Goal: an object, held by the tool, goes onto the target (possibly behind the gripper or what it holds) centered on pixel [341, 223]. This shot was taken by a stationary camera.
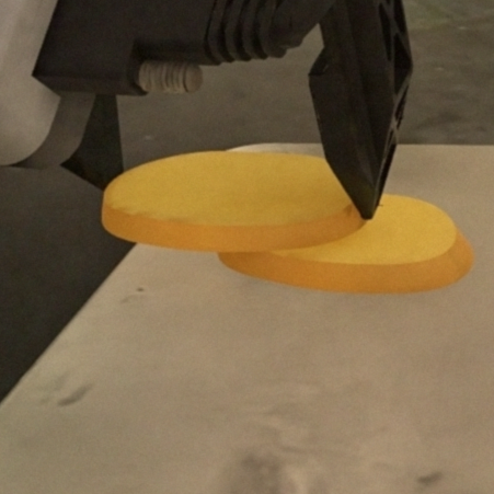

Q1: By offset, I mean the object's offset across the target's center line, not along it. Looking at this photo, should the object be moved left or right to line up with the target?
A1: It should be moved right.

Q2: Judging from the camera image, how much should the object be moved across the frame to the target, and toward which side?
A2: 25.8 mm toward the right

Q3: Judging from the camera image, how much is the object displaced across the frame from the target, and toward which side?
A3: 25.8 mm toward the left

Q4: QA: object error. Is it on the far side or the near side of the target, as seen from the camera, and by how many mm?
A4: Far side, 13.5 mm
